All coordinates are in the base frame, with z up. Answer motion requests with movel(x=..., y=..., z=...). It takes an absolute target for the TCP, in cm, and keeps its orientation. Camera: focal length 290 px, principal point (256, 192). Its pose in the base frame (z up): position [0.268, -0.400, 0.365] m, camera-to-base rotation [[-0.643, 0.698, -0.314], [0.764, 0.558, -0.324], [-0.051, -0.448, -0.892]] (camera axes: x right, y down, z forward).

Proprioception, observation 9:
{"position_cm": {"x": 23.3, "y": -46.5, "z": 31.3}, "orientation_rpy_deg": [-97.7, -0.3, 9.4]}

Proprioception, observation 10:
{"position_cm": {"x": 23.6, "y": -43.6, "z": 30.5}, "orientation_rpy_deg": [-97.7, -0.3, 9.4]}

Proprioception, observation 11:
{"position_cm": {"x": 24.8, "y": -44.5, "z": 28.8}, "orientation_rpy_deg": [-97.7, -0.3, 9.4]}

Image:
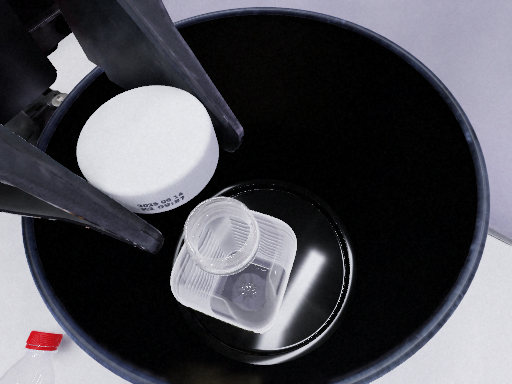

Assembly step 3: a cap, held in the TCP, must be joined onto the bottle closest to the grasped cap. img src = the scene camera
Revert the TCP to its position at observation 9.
movel(x=23.3, y=-46.5, z=31.3)
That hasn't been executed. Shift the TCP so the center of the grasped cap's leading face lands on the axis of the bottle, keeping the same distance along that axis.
movel(x=24.4, y=-43.6, z=28.8)
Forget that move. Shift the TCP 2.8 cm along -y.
movel(x=24.8, y=-47.3, z=28.8)
